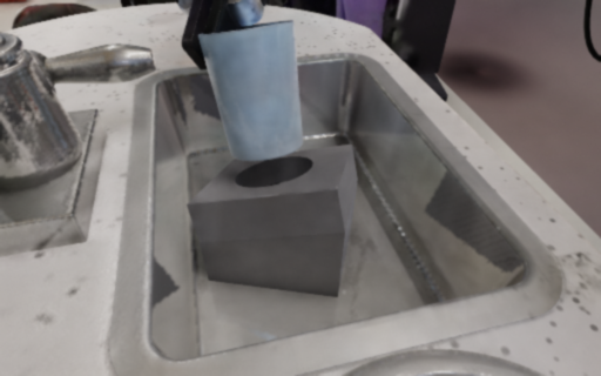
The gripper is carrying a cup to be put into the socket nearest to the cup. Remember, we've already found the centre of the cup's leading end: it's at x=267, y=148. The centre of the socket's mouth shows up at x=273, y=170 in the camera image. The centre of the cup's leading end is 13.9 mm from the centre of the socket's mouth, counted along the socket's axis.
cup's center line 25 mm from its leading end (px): x=259, y=105
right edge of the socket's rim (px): x=312, y=161
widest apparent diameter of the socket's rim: 80 px
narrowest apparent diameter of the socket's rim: 25 px
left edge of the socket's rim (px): x=234, y=180
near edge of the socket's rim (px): x=277, y=184
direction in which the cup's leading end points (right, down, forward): [0.13, 0.90, 0.41]
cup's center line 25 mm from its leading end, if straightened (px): x=256, y=105
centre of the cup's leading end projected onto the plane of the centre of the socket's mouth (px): x=272, y=170
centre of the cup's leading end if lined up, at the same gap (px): x=268, y=148
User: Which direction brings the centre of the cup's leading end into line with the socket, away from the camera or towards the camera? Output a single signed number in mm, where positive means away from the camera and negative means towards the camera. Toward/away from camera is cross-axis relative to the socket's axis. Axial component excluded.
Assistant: -0.4
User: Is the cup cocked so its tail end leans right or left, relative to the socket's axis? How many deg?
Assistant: 4° right
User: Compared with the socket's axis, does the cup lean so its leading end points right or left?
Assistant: left
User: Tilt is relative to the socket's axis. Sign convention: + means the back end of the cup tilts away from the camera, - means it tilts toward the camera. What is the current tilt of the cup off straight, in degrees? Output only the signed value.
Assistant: -3
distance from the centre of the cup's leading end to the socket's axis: 0.8 mm
